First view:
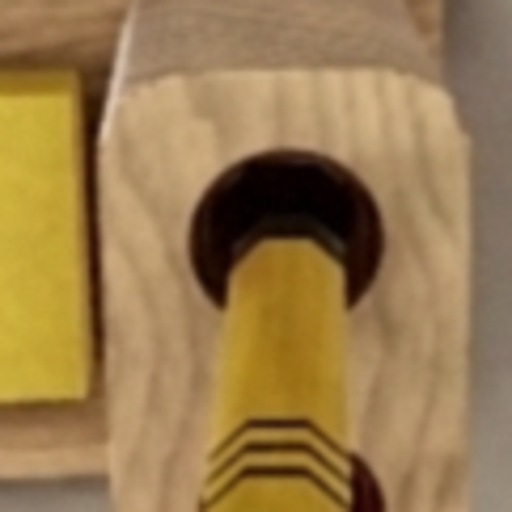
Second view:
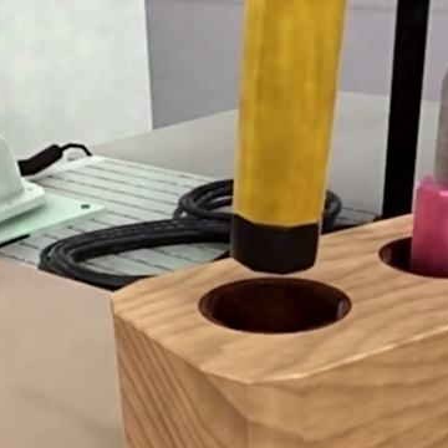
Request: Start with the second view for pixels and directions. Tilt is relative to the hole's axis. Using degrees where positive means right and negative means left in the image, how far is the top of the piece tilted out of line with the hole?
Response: 5°
